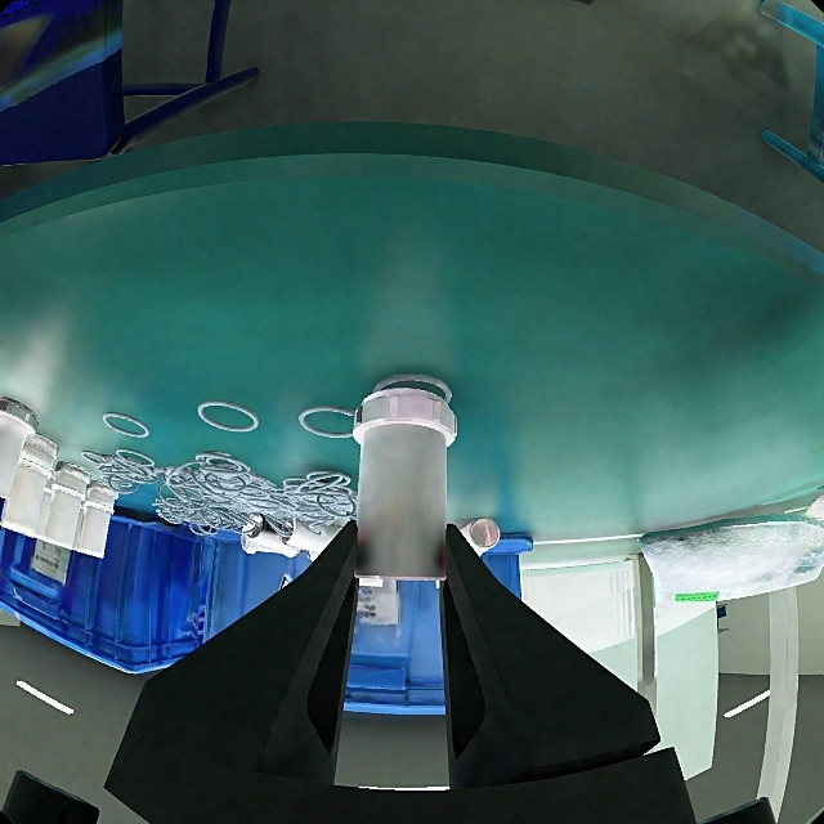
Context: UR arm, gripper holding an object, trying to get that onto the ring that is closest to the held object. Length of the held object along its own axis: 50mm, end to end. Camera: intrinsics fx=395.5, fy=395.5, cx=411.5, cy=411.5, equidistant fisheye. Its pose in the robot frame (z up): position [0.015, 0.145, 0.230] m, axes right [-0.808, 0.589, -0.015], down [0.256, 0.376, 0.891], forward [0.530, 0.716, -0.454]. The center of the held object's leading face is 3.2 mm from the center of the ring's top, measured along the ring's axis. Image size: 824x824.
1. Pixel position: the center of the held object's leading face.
(404, 407)
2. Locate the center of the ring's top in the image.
(411, 398)
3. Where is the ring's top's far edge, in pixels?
(411, 416)
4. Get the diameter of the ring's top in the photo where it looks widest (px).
79
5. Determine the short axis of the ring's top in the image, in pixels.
39
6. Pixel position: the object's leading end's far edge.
(404, 424)
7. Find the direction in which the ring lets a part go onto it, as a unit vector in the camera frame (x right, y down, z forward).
[0.02, -0.89, 0.45]
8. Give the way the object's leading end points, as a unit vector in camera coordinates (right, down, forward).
[0.02, -0.91, 0.42]
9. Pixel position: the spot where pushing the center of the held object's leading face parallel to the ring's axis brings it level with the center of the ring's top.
(405, 398)
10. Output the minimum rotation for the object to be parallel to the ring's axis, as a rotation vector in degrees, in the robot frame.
[2, -2, 0]
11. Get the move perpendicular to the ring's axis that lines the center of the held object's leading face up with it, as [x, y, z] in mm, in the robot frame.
[-1.5, 1.3, 0.0]
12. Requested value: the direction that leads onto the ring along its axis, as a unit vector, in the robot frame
[0.00, 0.00, -1.00]
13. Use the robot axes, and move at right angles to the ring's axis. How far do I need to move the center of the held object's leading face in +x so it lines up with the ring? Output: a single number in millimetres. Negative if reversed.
-1.5
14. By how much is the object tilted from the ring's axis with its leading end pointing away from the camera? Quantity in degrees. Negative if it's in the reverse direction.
-2.4
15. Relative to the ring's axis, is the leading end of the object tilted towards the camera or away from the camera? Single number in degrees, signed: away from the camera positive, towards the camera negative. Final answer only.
-2.4
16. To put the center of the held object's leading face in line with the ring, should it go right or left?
right
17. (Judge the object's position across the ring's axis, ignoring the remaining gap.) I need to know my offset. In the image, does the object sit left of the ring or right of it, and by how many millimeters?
Left of it, 2.0 mm
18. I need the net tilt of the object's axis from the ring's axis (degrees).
2.4
